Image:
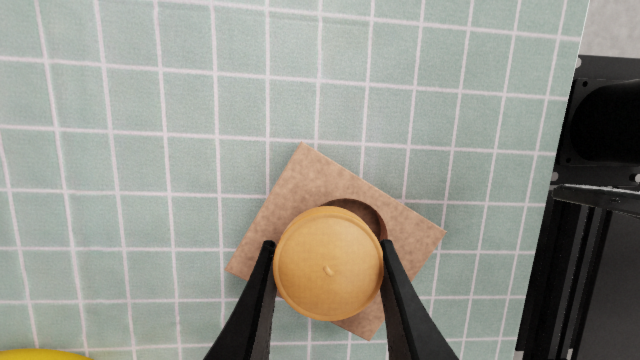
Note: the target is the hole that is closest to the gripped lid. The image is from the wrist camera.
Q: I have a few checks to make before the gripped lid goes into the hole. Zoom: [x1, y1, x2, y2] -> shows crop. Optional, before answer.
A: [230, 140, 450, 360]
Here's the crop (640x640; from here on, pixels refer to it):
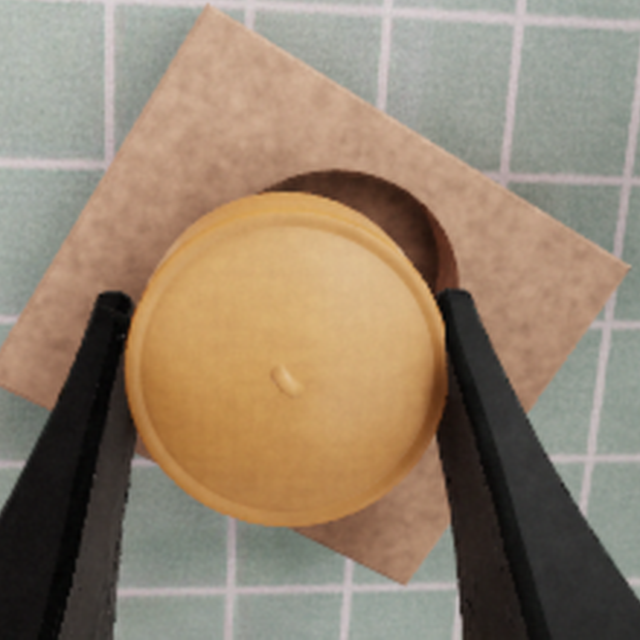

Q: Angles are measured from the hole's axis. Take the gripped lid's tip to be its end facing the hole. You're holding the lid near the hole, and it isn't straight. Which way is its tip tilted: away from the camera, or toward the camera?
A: away

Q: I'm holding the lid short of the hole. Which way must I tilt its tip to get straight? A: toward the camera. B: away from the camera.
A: A

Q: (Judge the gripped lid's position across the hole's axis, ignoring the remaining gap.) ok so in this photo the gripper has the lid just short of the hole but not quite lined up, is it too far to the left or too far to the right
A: too far to the left

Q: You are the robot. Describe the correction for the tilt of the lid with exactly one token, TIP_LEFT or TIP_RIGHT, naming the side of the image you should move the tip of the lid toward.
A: TIP_LEFT

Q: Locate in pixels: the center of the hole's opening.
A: (331, 297)

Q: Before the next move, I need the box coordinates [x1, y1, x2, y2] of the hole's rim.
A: [199, 169, 459, 417]

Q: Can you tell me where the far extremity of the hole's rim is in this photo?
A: (365, 410)

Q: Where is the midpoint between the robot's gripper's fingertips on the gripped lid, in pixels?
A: (284, 307)

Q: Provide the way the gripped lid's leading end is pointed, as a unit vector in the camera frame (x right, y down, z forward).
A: [0.00, -0.06, 1.00]

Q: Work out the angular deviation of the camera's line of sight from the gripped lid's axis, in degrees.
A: 22.6°

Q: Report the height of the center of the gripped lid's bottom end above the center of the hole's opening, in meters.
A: 0.0146 m

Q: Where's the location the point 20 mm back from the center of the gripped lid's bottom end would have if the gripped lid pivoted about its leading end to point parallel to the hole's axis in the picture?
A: (295, 387)

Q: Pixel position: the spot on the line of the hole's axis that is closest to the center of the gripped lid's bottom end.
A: (343, 327)
